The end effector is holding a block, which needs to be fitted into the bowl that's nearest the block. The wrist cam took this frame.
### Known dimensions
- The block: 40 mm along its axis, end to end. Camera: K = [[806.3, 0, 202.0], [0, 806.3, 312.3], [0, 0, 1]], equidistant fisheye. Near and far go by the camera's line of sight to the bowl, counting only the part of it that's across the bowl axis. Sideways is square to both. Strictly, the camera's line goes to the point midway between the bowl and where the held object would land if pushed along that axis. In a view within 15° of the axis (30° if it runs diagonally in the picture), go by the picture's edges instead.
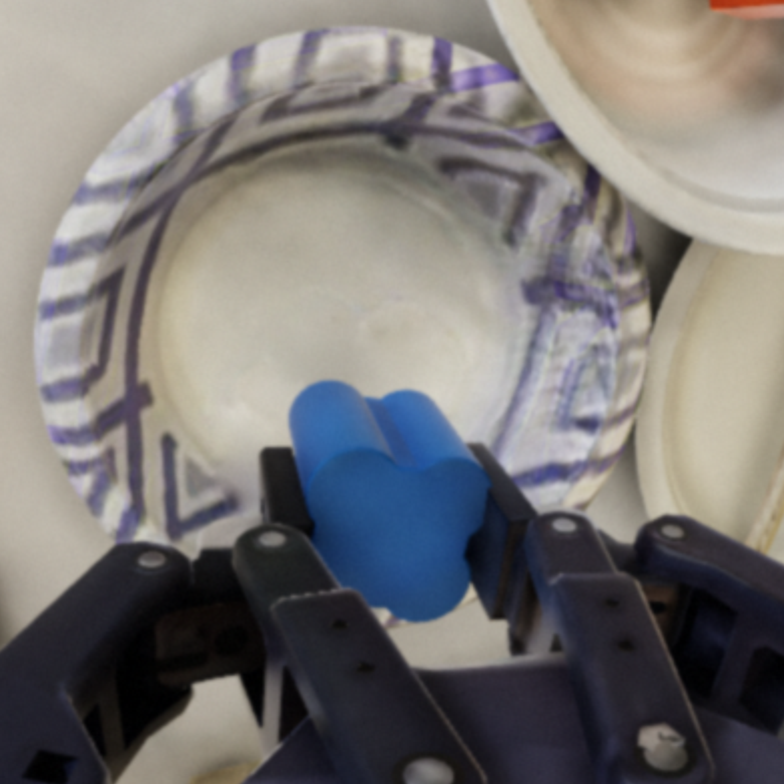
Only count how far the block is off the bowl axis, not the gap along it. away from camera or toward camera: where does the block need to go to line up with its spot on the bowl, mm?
toward camera, 19 mm

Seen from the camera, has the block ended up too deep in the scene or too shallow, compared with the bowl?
Too deep

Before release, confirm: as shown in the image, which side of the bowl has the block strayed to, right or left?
Left

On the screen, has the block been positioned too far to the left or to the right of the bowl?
It has been positioned too far to the left.
